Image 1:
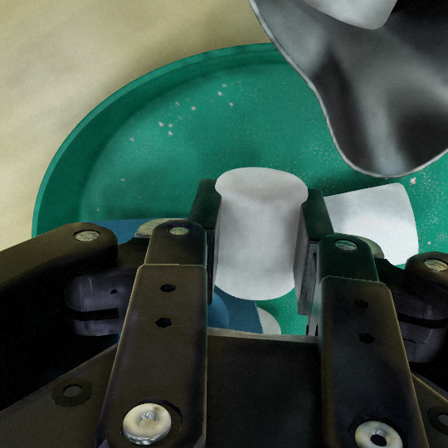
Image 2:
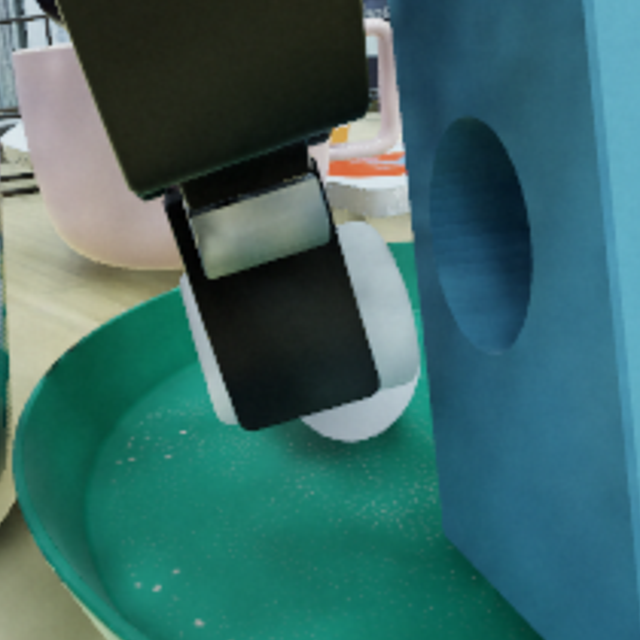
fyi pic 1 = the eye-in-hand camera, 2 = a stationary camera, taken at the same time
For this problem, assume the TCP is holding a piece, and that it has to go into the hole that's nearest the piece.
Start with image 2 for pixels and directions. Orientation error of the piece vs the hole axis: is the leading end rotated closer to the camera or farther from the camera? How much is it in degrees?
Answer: closer, 3°

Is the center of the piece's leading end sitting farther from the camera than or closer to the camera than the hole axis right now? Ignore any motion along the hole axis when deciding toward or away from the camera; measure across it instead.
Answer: farther

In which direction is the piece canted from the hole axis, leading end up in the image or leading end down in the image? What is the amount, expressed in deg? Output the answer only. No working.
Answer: up, 9°

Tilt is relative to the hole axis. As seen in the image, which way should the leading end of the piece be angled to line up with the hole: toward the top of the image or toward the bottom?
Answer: bottom
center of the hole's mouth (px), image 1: x=175, y=318
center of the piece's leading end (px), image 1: x=253, y=277
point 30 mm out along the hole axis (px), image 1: x=173, y=237
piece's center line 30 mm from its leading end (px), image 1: x=261, y=189
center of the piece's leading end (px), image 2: x=390, y=298
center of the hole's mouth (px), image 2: x=473, y=235
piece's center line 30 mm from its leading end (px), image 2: x=212, y=346
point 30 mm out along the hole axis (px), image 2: x=245, y=262
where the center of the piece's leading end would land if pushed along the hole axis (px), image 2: x=417, y=295
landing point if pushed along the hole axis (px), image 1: x=252, y=287
